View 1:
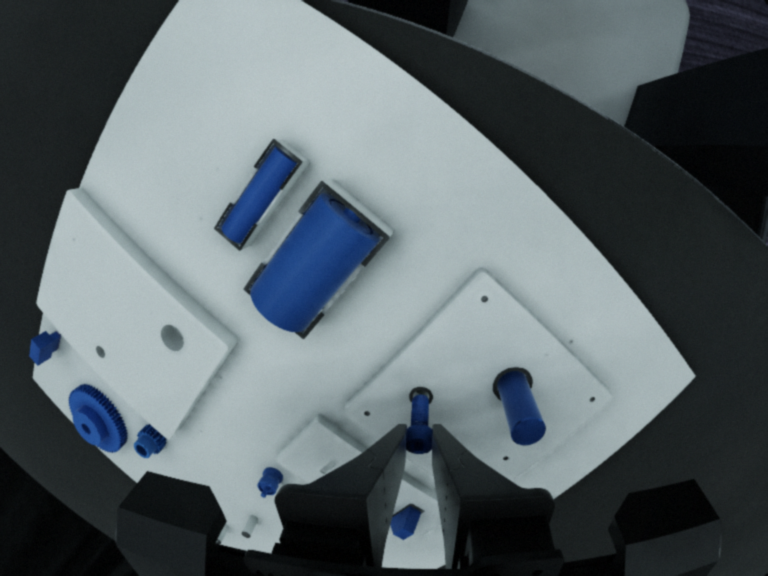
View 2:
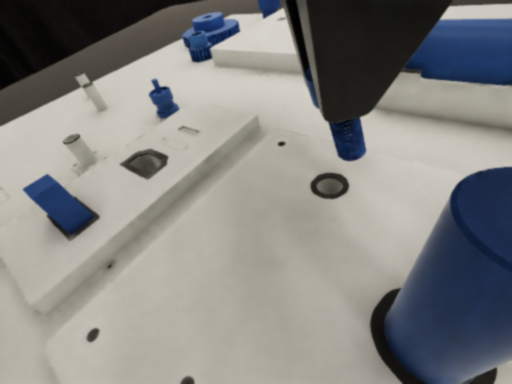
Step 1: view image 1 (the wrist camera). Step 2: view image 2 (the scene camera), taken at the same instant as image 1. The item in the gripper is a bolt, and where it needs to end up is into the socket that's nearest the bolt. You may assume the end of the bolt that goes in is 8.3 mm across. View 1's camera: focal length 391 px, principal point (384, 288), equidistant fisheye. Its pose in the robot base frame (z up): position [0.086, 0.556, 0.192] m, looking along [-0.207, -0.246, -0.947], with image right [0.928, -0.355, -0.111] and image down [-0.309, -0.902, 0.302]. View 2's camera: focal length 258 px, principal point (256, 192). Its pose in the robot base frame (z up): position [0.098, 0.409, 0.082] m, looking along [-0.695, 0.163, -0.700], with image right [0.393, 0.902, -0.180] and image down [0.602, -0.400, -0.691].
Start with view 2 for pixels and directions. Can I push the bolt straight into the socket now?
Not yet. Tilt the bolt's tail end 13° to the right and 6° away from the viewer, pivoting on its leading end. Shift the bolt 6.2 mm to the left and 2.2 mm toward the viewer. Then push it straight in.
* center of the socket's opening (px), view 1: (421, 396)
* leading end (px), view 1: (420, 400)
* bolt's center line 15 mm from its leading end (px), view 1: (419, 423)
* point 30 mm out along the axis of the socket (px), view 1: (419, 431)
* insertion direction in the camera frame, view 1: [0.11, -0.30, 0.95]
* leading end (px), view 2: (351, 152)
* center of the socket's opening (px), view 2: (329, 185)
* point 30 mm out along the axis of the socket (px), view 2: (331, 104)
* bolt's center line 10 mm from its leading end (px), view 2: (345, 126)
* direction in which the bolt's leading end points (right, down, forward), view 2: [0.42, 0.61, 0.67]
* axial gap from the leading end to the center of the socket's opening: 12.7 mm
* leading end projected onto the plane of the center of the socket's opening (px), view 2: (348, 181)
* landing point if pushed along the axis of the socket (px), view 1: (421, 386)

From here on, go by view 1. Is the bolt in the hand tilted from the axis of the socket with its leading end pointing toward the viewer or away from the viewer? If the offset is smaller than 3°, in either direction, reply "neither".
toward

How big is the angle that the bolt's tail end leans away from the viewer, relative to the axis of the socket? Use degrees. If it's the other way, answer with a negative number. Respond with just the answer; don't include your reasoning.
+15
